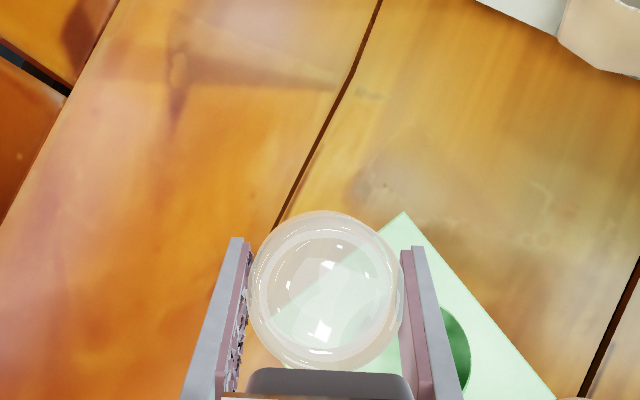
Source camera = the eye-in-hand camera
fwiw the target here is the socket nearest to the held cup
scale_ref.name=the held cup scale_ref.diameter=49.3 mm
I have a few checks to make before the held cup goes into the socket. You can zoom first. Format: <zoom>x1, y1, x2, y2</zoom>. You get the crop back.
<zoom>130, 30, 500, 400</zoom>
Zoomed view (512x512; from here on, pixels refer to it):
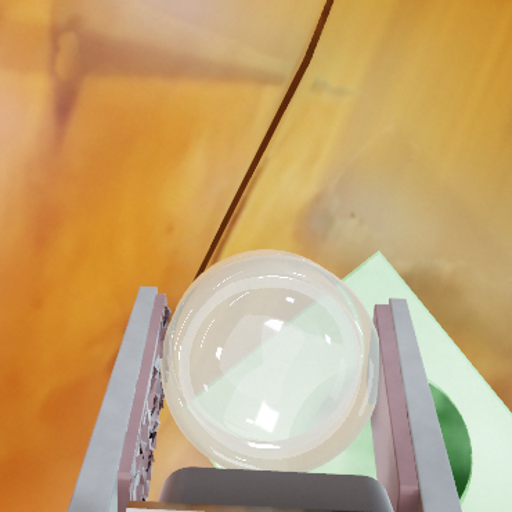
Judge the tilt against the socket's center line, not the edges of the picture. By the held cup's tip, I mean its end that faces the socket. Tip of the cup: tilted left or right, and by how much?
Left by 11.4°
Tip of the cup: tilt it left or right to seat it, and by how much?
Right by 11.4°
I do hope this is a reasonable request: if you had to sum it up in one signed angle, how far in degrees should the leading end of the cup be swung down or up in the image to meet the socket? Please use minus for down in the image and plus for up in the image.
-7.7°
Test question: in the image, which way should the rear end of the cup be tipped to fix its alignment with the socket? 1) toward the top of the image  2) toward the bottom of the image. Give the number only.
1
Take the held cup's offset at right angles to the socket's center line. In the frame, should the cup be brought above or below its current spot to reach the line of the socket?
Below
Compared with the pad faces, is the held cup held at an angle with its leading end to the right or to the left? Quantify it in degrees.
0.5 deg left
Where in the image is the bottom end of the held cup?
(266, 347)
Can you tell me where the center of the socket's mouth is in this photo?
(378, 456)
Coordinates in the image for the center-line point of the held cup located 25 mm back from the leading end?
(267, 353)
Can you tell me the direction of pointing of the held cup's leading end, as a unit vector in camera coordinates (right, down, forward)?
[-0.01, 0.06, 1.00]
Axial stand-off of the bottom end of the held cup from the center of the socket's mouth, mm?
Unclear from nearly end-on: about 19 to 49 mm. A look from the side would help.
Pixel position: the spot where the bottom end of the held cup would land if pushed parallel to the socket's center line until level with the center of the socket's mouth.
(289, 358)
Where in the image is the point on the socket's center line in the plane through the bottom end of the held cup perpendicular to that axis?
(366, 459)
